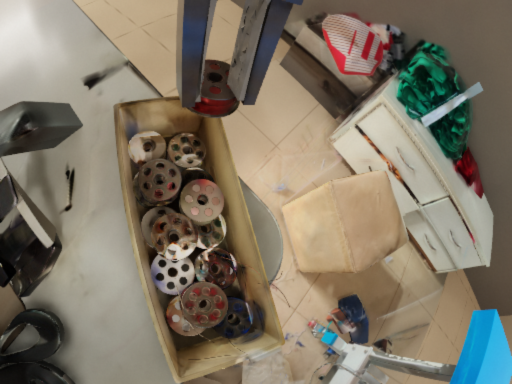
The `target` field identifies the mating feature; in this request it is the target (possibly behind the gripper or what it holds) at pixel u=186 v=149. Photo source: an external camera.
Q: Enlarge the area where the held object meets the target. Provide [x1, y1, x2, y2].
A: [110, 60, 270, 220]
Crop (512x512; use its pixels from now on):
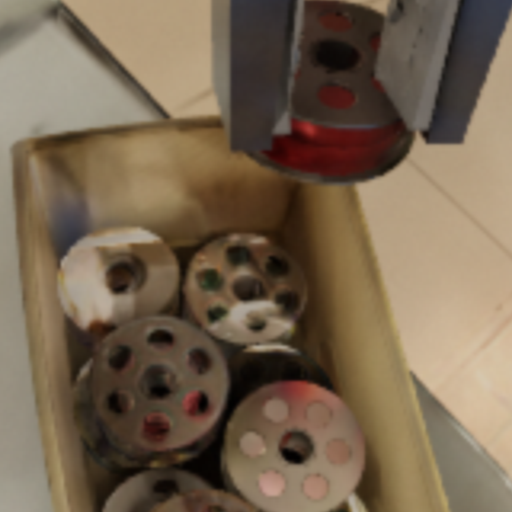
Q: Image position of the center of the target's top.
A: x=245, y=286
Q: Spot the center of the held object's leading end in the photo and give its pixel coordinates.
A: x=320, y=116
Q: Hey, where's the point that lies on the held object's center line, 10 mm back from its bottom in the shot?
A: x=334, y=61
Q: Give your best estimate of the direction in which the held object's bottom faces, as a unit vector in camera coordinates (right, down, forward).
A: [-0.31, 0.43, 0.85]
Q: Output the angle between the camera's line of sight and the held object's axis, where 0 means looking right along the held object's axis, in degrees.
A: 48.2 degrees
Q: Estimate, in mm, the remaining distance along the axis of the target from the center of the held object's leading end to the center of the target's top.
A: 62 mm
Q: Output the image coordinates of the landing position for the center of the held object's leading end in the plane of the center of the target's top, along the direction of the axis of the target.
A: x=261, y=310
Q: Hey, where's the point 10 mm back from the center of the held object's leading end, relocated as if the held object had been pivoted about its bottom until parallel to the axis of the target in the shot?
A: x=337, y=68
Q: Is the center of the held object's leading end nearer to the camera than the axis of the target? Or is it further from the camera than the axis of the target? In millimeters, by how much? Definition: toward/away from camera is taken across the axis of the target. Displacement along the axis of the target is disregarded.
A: nearer, 5 mm
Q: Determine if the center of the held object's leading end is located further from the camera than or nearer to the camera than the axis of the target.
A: nearer
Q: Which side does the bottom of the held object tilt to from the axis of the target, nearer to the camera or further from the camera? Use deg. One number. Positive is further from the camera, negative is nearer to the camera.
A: -7.2
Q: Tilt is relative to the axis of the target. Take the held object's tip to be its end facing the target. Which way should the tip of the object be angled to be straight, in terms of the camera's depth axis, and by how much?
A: Away from the camera, 7.2°
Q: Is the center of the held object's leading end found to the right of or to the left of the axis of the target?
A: right
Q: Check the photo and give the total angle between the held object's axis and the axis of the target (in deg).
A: 7.9 degrees
